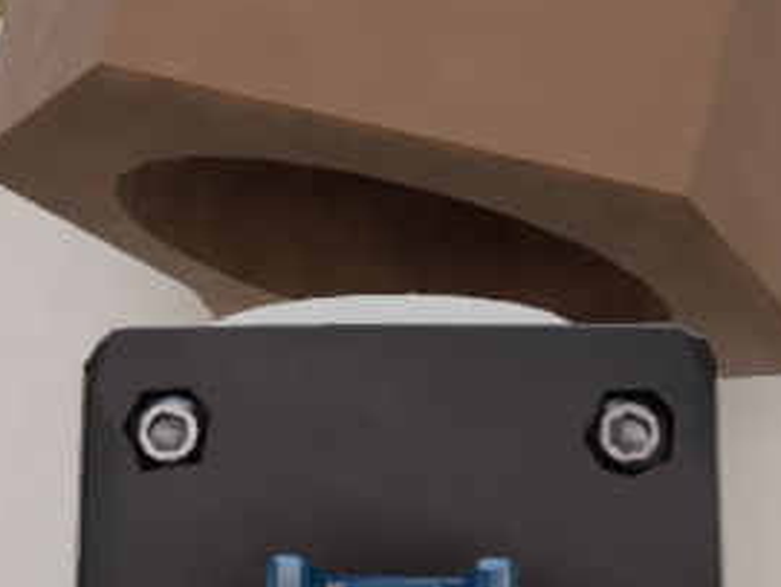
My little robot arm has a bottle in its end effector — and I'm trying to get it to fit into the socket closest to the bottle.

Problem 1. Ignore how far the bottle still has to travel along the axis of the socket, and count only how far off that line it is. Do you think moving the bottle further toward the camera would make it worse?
No

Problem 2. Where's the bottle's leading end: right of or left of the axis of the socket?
right

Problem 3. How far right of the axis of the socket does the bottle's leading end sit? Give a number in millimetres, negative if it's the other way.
1.7

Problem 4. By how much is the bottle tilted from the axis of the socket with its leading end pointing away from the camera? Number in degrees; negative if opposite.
1

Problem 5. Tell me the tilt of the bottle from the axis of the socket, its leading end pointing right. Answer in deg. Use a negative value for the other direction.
-14

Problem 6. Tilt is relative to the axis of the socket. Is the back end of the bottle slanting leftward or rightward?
It slants rightward.
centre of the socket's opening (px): (390, 268)
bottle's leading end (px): (387, 340)
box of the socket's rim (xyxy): [114, 155, 675, 355]
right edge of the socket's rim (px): (666, 338)
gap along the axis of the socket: 6.1 mm
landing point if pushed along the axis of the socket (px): (399, 292)
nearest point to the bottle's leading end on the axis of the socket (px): (377, 319)
